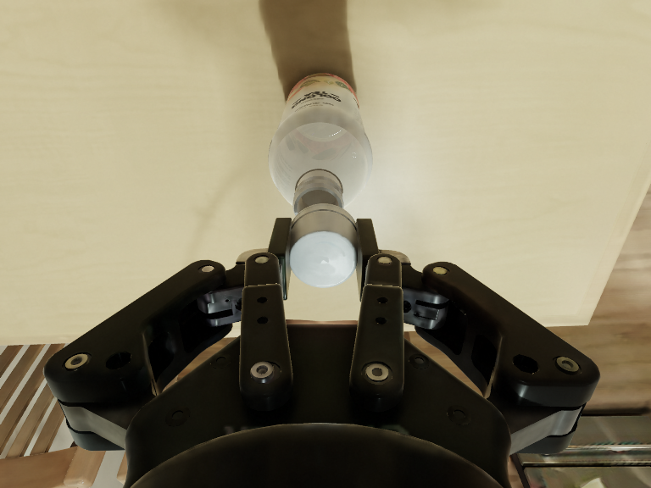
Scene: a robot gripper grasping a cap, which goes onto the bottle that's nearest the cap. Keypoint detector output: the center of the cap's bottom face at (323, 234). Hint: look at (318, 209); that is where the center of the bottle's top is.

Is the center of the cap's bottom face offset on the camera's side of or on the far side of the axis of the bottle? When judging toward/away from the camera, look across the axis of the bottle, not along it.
far side

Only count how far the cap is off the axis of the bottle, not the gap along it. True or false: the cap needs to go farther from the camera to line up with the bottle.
False

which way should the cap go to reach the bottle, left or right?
left

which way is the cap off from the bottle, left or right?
right

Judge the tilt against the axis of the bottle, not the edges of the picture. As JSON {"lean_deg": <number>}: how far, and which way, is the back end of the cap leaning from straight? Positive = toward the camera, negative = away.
{"lean_deg": 3}

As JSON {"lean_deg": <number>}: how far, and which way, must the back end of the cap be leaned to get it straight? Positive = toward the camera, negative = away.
{"lean_deg": -3}
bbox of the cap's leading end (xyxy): [289, 203, 358, 263]
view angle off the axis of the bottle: 28 degrees
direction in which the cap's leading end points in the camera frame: [0.01, -0.51, 0.86]
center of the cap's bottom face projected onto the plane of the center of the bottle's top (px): (324, 214)
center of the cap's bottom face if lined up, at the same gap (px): (317, 228)
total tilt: 3 degrees
